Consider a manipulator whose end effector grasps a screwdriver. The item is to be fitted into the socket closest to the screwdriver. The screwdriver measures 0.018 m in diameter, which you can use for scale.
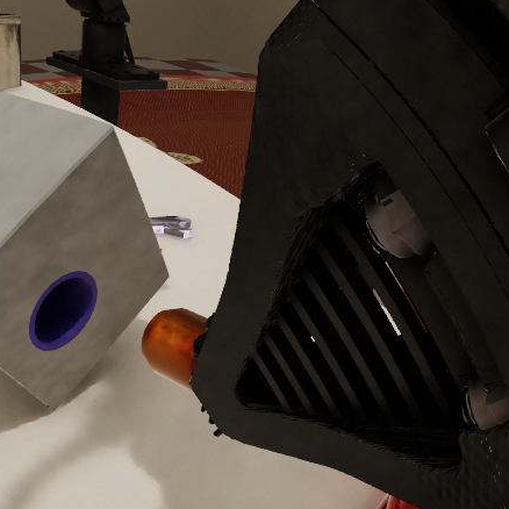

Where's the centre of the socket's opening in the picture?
[64, 312]

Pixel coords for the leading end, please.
[161, 336]

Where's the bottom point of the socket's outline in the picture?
[42, 344]

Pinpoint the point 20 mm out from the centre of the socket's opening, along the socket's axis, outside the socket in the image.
[113, 347]

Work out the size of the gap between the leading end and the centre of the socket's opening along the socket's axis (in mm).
32.7

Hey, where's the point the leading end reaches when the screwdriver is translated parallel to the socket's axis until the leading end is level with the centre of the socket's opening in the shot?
[72, 277]

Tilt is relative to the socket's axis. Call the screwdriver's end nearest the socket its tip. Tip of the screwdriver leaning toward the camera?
No

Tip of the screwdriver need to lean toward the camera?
Yes

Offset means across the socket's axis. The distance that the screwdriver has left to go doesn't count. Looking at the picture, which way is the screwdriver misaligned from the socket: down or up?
Up

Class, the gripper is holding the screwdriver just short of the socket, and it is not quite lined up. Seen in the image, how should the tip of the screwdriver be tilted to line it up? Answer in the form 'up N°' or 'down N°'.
up 7°

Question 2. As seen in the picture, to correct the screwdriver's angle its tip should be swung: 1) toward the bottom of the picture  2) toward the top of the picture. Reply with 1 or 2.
2

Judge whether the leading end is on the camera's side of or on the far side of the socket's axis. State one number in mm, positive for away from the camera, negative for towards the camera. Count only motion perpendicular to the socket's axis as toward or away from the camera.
-6.5

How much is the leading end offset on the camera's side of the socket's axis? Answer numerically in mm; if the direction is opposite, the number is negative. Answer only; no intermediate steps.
6.5
